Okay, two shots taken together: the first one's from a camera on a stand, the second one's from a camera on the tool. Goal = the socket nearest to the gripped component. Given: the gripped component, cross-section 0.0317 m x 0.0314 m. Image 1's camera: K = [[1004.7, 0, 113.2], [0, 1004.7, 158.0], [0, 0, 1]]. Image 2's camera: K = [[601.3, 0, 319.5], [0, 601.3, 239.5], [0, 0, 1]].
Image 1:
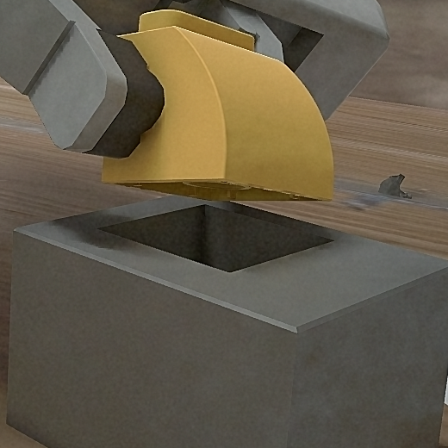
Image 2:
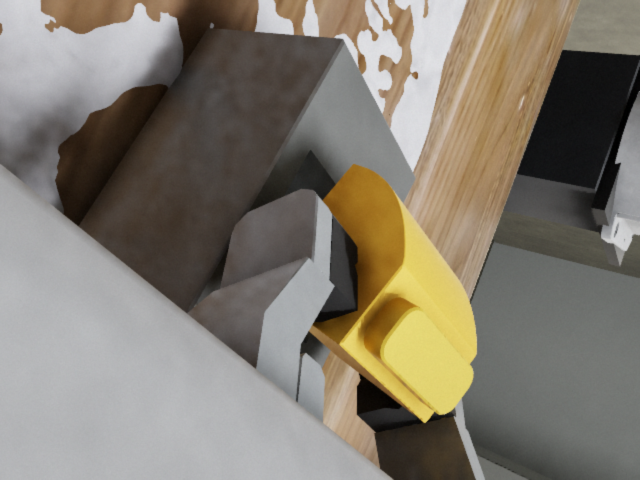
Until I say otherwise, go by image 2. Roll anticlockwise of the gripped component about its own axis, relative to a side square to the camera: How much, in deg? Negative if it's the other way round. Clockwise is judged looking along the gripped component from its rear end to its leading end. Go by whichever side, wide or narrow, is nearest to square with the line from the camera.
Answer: -14

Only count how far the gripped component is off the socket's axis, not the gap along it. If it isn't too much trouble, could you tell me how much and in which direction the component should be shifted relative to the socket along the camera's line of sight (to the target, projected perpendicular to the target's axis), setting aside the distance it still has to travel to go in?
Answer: 1.7 mm toward the camera

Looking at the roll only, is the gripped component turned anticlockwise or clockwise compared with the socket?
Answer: clockwise

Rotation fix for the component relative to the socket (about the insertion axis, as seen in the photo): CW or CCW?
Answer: CCW

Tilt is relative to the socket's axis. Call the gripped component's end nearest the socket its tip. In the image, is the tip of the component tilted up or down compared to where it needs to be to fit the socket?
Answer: up

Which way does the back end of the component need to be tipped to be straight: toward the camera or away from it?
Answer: The back end needs to be tipped away from the camera.

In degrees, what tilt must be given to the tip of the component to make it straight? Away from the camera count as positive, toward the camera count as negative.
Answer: -17°
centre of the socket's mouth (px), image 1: (215, 234)
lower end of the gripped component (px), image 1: (216, 191)
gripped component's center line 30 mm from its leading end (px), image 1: (227, 38)
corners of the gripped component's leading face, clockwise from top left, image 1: (100, 182), (223, 180), (333, 201), (210, 201)
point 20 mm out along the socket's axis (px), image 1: (223, 133)
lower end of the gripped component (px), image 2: (344, 265)
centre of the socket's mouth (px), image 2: (308, 253)
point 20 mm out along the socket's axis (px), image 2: (385, 278)
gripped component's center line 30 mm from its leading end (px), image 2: (445, 320)
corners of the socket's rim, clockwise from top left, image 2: (310, 149), (366, 225), (306, 343), (232, 288)
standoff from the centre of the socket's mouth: 0.0089 m
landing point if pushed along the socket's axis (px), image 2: (312, 254)
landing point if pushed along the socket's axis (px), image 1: (212, 236)
